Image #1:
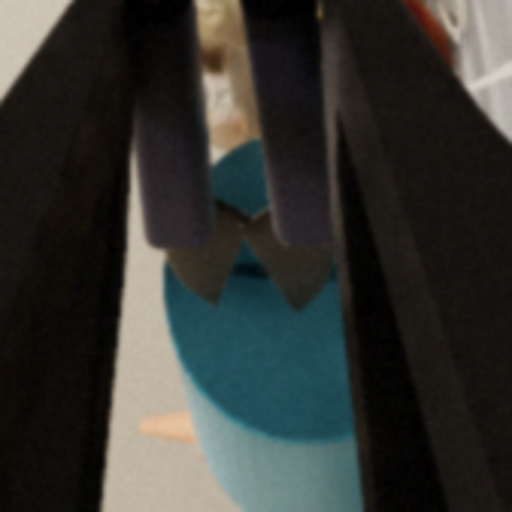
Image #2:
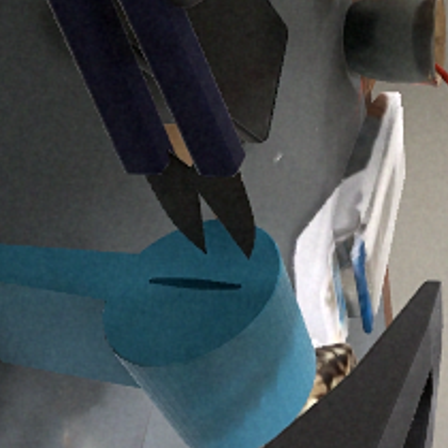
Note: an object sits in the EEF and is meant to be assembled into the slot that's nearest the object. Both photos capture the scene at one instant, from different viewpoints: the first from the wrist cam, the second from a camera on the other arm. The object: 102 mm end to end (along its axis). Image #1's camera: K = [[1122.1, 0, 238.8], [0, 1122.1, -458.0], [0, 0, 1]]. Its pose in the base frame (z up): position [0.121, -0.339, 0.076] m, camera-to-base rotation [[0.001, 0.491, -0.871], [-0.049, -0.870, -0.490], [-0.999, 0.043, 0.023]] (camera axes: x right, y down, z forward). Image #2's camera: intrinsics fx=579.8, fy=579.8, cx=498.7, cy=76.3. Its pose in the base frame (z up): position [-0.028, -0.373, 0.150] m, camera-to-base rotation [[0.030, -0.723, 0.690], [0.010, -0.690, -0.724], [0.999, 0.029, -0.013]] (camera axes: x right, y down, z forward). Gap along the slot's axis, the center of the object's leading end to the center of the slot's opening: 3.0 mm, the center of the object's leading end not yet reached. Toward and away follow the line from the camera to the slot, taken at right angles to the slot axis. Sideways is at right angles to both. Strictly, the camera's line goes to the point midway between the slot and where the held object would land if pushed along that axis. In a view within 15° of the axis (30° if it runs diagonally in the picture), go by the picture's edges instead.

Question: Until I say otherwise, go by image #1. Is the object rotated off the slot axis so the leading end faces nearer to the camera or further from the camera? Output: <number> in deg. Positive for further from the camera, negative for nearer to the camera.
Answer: 0

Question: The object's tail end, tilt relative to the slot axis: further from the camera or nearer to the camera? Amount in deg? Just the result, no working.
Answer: 0°

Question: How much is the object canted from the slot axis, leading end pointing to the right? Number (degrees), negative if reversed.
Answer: 0

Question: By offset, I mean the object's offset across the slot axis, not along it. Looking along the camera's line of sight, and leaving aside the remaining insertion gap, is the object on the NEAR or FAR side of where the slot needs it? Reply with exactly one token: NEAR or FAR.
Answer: NEAR

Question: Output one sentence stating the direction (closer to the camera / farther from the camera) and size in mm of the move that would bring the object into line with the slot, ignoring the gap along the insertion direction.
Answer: Move it 5 mm farther from the camera.

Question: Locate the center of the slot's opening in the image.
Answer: [301, 271]

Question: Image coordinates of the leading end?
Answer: [255, 310]

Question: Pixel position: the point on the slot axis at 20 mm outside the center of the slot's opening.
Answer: [299, 213]

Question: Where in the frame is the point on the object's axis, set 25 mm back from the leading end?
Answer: [247, 240]

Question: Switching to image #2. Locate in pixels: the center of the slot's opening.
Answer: [195, 283]

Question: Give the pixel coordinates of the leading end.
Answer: [227, 257]

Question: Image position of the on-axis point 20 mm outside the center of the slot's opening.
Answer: [167, 232]

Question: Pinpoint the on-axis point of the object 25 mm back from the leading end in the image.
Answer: [197, 188]

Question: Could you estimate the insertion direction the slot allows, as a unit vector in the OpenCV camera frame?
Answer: [-0.01, 0.79, 0.61]

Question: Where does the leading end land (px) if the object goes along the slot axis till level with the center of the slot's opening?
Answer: [231, 264]

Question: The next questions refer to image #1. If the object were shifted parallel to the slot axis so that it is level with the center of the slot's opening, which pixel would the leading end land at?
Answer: [256, 318]

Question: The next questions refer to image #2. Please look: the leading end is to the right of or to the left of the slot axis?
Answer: Right

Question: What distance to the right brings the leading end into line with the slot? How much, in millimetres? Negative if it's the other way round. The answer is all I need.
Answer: -9
